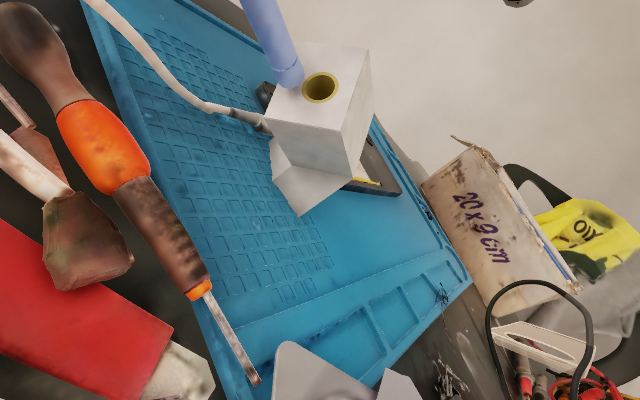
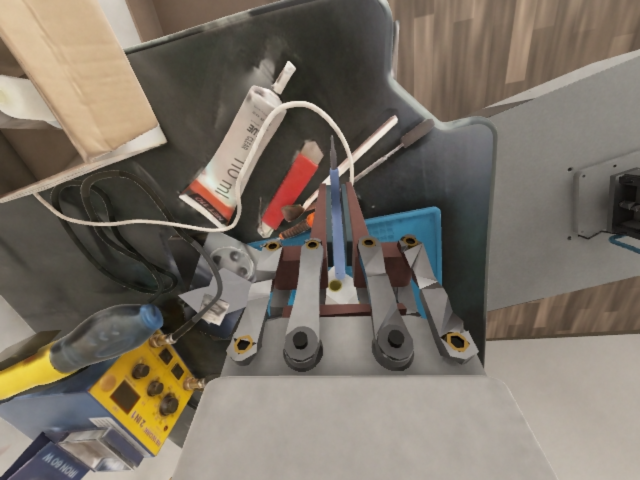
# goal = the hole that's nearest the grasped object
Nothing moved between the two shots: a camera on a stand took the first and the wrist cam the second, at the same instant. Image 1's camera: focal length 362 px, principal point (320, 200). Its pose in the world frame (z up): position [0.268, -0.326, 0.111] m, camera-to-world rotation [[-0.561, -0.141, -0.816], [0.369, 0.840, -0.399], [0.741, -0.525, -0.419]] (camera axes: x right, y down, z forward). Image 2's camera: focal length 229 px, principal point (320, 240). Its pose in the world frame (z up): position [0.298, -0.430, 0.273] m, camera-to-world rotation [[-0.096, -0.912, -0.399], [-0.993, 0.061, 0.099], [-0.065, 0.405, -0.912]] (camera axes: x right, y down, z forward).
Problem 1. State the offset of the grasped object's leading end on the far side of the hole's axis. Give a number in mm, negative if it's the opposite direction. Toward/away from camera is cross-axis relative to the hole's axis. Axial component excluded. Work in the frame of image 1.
5
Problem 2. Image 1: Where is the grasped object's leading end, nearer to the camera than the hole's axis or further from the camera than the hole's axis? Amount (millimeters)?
further, 5 mm
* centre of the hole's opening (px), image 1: (319, 87)
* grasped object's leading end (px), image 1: (292, 78)
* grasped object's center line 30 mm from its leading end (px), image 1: (264, 15)
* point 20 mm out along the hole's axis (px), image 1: (308, 50)
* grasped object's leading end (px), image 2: (340, 275)
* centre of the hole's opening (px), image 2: (335, 285)
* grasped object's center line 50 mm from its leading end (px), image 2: (338, 244)
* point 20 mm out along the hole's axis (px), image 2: (333, 275)
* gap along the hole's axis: 4 mm
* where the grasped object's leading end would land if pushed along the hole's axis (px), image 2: (340, 278)
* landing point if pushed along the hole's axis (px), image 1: (295, 86)
